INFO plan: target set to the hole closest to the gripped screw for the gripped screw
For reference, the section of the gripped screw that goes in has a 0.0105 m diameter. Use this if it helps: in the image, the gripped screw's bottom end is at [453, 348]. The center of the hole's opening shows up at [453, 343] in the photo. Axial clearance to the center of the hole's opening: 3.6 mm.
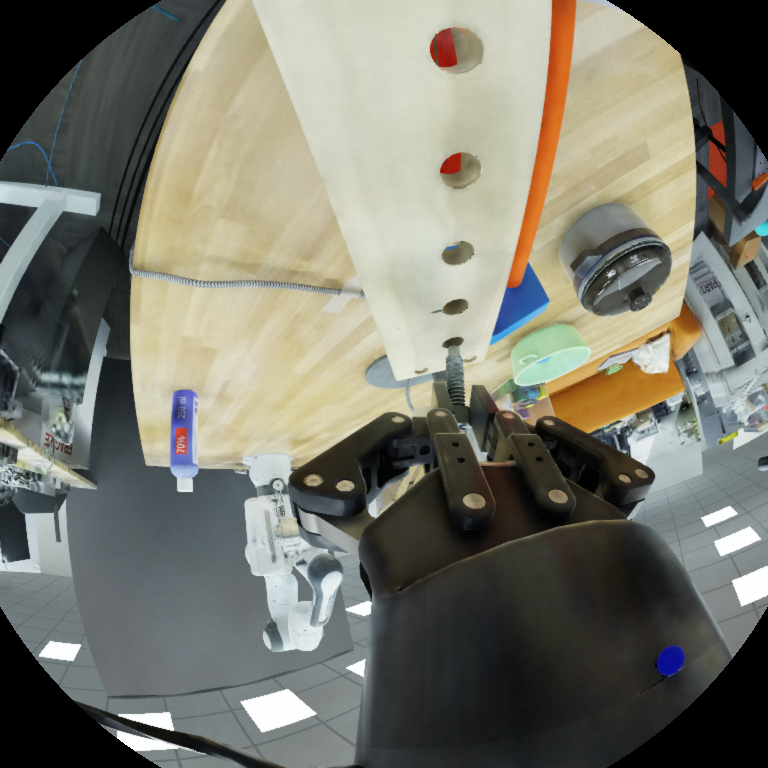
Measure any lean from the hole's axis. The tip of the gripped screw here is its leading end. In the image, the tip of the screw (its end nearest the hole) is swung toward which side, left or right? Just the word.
right
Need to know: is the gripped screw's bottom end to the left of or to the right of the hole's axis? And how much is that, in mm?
left, 0.5 mm
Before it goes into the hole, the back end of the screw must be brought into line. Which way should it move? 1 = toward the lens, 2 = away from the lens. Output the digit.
2
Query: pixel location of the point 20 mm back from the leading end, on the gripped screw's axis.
[455, 376]
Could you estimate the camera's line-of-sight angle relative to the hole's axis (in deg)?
64°
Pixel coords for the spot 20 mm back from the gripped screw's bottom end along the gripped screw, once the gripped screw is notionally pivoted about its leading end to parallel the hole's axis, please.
[462, 376]
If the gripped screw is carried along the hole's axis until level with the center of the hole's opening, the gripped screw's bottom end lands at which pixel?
[452, 343]
